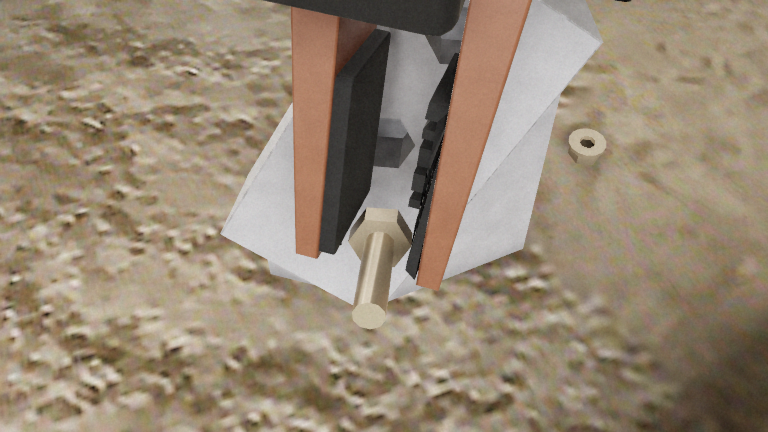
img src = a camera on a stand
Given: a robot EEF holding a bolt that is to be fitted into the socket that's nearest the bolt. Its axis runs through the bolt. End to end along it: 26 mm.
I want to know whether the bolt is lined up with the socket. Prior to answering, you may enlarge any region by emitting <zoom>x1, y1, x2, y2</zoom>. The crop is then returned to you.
<zoom>280, 0, 590, 310</zoom>
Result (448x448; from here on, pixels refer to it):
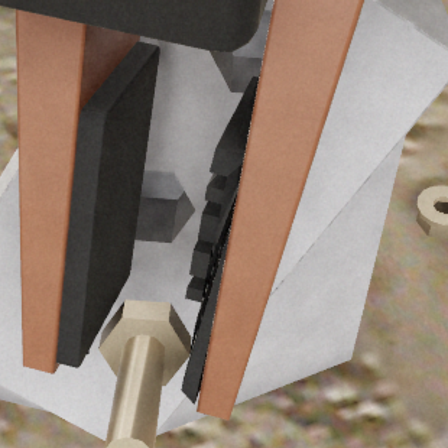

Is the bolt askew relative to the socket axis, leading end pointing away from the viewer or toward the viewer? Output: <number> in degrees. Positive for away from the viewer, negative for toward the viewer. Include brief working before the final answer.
Leading end at (146, 334)
20 mm back along its center line: (133, 425)
If it were straight, that would be at (131, 424)
The difference has a component of 0.3 px away from the viewer
At about 6.34 px/mm, that's 0.3 / 6.34 = 0.0 mm
Its back end leans asin(0.0 / 20) = 0° that way
=> 0

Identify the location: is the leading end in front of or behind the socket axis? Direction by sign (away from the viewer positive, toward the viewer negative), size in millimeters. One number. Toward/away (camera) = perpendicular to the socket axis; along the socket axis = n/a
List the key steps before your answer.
Leading end at (146, 334), socket at (149, 206)
Gap along the axis ≈ 31.7 mm
Pushed straight in, it lands at (164, 225)
Its miss has a component of 15.4 px away from the viewer
Scale that way ≈ 5.48 px/mm
Offset = 15.4 / 5.48 = 2.8 mm
=> 2.8

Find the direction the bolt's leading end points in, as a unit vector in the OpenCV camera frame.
[0.08, -0.54, 0.84]

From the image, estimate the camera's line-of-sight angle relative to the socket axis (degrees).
28

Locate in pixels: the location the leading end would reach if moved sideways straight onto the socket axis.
(128, 313)
